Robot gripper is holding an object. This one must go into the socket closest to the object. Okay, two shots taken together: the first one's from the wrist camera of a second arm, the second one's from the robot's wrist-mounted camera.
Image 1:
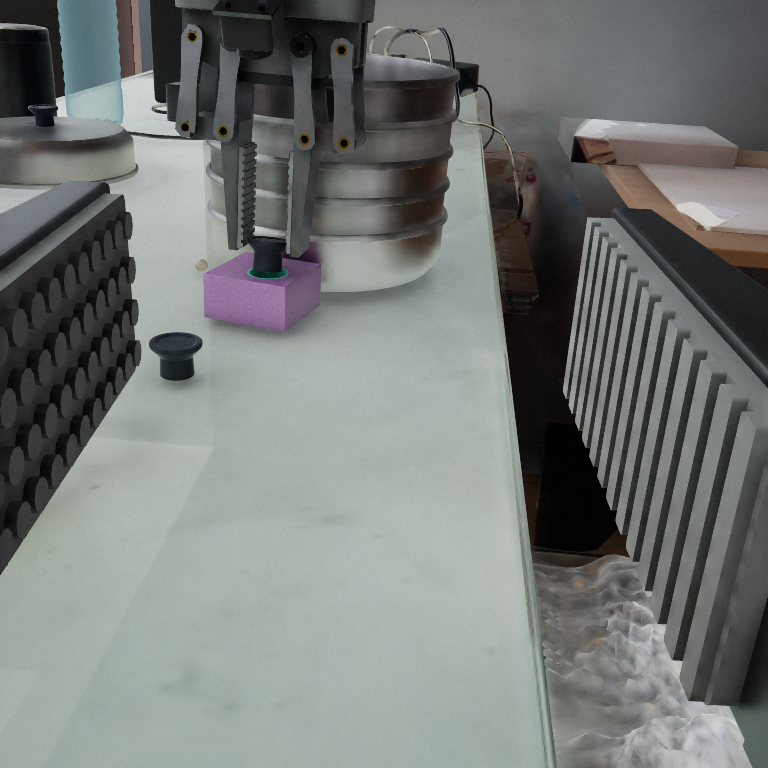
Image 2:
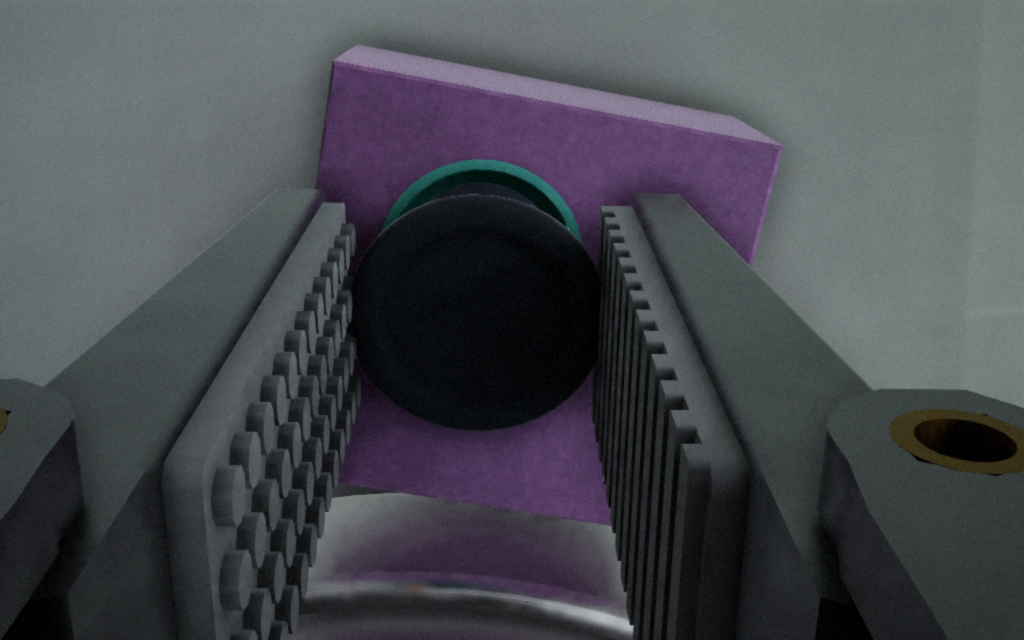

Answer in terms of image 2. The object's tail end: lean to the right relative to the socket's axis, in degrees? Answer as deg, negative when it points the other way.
-1.4

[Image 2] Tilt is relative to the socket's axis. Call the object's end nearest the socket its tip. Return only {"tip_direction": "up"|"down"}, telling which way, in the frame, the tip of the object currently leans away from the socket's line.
{"tip_direction": "up"}

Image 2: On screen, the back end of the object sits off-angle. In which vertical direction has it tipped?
Down

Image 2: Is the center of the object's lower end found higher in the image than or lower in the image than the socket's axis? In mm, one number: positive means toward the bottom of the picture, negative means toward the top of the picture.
-1.6

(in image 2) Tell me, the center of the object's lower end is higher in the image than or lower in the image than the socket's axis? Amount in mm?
1.6 mm higher
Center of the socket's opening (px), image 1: (268, 272)
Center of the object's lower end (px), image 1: (267, 270)
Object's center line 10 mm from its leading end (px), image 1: (268, 251)
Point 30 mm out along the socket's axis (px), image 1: (268, 219)
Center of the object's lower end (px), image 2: (481, 252)
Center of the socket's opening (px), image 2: (480, 262)
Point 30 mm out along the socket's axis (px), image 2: (481, 353)
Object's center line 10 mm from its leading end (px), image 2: (478, 292)
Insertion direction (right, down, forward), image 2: [-0.03, -0.31, 0.95]
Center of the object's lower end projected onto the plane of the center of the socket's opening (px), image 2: (481, 247)
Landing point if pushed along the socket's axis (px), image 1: (267, 273)

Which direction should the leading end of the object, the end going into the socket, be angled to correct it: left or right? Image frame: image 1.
right

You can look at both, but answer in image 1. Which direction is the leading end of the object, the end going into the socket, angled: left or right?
left
